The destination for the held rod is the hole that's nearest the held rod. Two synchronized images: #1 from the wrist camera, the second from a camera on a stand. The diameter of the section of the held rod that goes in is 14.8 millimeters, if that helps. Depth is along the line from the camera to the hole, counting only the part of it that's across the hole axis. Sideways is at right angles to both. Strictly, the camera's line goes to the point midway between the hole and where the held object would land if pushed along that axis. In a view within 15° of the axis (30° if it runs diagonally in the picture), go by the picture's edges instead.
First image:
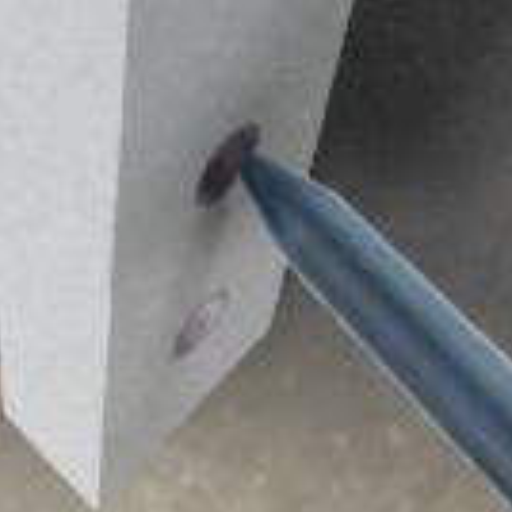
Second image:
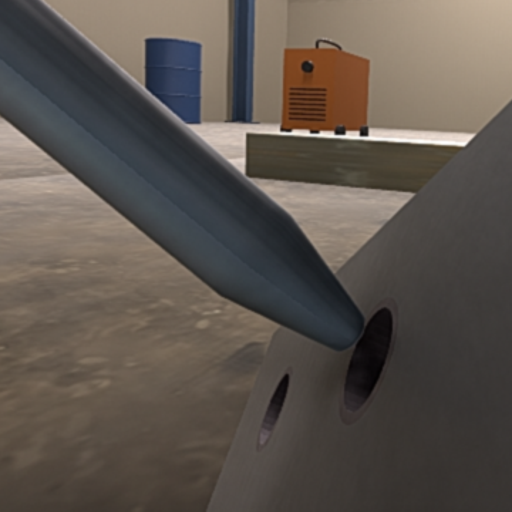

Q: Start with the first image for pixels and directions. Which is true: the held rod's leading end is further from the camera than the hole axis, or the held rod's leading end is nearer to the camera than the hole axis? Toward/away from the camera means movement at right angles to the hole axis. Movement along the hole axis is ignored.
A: Nearer
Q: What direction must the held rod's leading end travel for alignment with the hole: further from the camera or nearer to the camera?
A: Further
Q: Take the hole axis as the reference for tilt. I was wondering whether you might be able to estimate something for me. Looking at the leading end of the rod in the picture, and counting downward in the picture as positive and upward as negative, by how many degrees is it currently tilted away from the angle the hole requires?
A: -7°
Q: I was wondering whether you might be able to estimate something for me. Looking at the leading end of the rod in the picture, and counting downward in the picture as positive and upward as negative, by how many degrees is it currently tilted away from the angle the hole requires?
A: -7°
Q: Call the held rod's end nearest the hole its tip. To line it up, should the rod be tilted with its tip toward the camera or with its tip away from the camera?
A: Tilt it 15° with its tip toward the camera.
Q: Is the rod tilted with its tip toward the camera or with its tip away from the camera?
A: It's tilted 15° with its tip away from the camera.
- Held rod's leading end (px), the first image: [246, 161]
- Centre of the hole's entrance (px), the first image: [228, 165]
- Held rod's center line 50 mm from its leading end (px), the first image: [426, 344]
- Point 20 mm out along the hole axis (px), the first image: [304, 223]
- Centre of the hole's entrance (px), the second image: [367, 357]
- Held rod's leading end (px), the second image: [355, 337]
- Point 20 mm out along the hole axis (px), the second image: [249, 309]
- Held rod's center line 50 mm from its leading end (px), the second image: [82, 107]
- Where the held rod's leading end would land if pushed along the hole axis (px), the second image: [381, 348]
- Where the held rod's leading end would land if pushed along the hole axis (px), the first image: [230, 148]
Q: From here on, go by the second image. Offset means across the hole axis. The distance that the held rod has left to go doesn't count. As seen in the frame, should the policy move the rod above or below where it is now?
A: Below
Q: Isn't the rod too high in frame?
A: Yes
